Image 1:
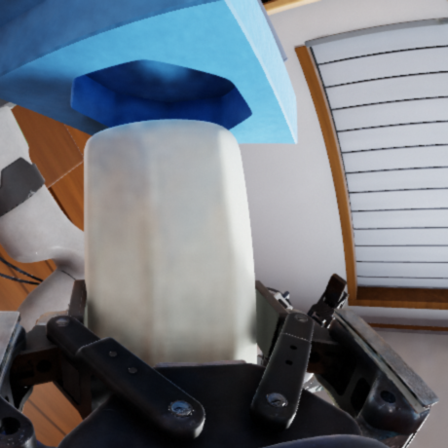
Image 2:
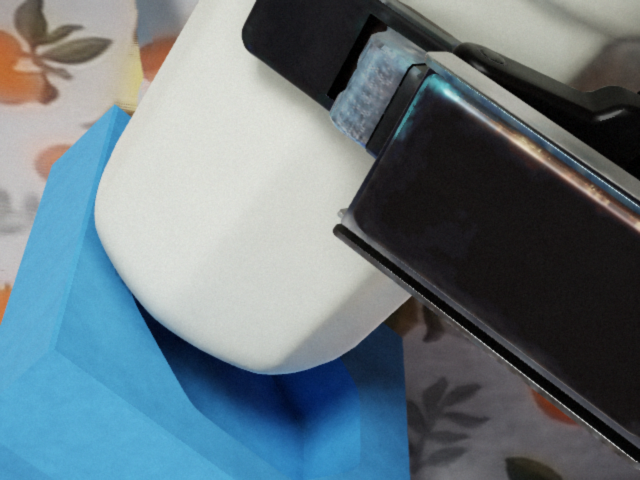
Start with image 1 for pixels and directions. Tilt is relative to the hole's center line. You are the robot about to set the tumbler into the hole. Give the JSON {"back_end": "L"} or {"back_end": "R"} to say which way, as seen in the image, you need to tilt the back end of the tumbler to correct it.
{"back_end": "L"}

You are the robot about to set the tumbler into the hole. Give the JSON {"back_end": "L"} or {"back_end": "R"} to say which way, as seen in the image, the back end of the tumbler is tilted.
{"back_end": "R"}

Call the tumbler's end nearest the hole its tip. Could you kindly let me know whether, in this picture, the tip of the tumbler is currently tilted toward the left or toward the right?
The tip is tilted toward the left.

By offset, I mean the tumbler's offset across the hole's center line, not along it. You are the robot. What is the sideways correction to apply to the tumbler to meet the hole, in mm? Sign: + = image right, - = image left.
-0.8 mm

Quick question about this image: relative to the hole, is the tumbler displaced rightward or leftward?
It's displaced rightward.

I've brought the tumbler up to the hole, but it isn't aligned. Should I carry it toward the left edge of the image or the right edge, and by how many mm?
The left edge, 0.8 mm

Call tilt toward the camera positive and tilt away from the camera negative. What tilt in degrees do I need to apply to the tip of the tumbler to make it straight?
-7°

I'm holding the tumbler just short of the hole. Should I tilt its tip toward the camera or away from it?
Away from the camera.

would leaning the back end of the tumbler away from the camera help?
no

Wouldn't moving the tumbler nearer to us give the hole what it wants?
Yes

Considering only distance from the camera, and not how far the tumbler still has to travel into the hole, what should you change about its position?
Move it closer to the camera

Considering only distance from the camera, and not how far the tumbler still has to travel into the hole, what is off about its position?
It is too far from the camera
